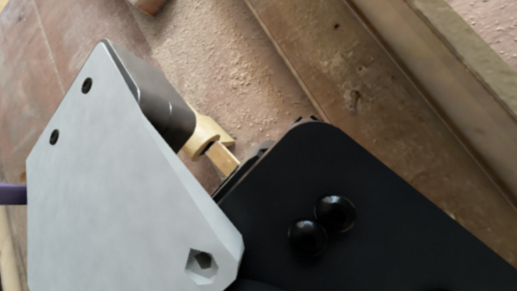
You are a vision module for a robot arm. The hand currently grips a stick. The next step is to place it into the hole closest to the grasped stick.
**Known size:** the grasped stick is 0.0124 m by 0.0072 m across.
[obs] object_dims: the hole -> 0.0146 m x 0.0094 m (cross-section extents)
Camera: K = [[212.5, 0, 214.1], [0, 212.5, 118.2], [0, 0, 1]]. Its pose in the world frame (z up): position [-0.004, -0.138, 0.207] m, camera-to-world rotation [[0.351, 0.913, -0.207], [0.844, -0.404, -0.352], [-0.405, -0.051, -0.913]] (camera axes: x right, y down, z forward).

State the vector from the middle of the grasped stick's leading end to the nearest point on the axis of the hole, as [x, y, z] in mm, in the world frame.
[3.0, -6.3, -8.4]
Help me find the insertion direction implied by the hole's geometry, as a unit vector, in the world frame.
[-0.91, -0.42, 0.00]
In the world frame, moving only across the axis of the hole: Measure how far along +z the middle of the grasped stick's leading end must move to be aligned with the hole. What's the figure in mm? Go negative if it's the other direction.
-8
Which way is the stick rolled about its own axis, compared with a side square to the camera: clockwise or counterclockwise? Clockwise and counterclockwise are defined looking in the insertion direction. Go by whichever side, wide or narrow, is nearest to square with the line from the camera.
counterclockwise
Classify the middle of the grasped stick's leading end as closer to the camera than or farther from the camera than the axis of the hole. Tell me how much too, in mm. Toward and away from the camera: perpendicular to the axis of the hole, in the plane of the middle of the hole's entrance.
Unclear from this view: somewhere between 19 mm closer and 7 mm closer. A closer look or another angle would help.
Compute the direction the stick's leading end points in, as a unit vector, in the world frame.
[-0.91, -0.42, 0.00]
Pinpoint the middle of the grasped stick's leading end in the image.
(211, 146)
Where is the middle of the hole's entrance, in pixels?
(206, 148)
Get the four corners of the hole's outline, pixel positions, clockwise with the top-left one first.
(209, 141), (215, 141), (203, 154), (197, 156)
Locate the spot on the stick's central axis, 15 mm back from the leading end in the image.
(226, 162)
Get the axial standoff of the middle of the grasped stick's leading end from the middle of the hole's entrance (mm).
5
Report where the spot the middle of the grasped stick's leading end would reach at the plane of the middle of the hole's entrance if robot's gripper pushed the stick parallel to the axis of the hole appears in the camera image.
(207, 142)
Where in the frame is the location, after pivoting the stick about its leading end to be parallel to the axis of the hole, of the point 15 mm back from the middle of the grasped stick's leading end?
(226, 162)
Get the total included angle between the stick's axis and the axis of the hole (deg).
0
